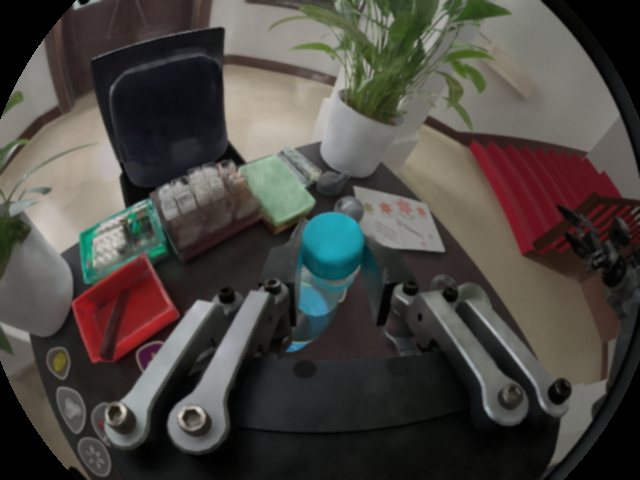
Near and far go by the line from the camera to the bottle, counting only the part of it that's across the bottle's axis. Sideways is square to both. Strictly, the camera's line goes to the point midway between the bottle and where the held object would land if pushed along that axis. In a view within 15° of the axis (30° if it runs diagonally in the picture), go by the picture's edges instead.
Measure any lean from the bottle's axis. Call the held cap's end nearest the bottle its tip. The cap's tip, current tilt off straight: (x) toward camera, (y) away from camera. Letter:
y
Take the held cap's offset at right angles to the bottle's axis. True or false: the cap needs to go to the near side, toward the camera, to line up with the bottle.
False
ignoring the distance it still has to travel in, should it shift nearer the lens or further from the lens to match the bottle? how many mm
further from the lens, 7.1 mm
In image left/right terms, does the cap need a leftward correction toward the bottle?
No
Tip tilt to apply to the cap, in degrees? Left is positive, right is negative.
+12°
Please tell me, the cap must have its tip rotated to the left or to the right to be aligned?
To the left.
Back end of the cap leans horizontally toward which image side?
Left
